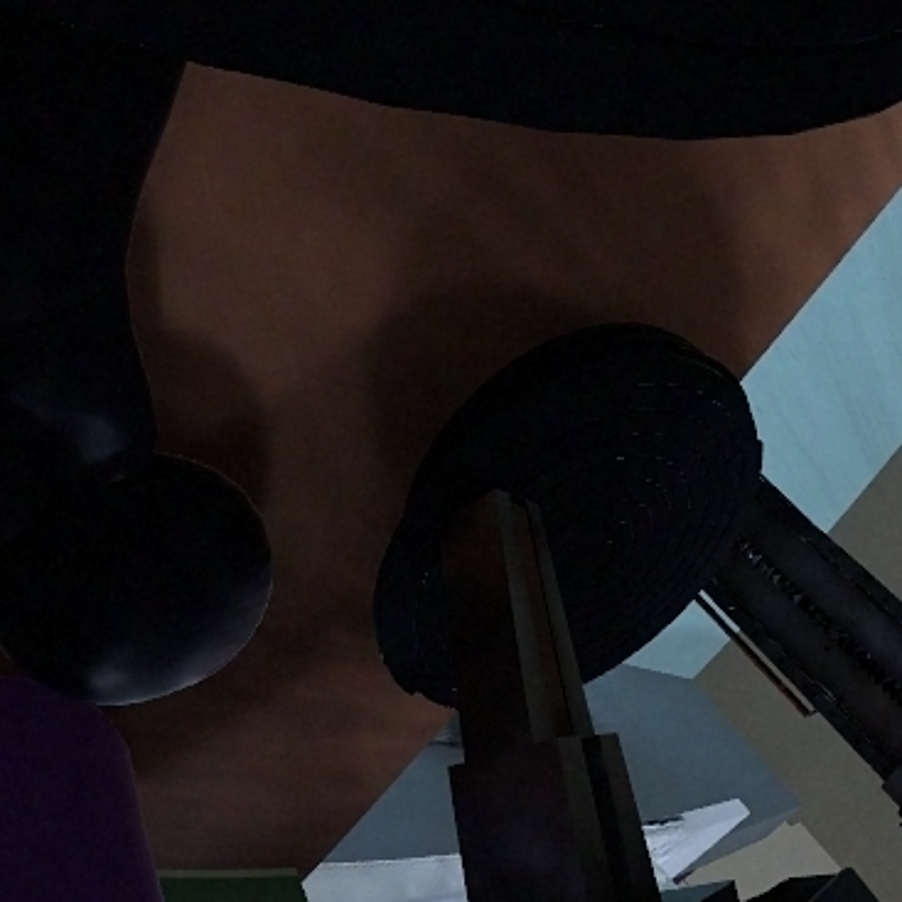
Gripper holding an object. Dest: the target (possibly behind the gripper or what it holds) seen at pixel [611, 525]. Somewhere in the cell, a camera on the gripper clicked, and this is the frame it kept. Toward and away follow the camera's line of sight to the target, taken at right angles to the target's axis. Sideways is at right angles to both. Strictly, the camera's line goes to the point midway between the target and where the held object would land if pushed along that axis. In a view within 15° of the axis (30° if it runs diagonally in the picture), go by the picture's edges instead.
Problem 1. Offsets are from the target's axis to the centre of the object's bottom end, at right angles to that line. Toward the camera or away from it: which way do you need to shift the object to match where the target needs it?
Away
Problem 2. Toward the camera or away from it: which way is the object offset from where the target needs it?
Toward
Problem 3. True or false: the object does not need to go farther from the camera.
False
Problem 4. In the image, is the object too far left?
Yes
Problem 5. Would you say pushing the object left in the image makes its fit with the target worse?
Yes
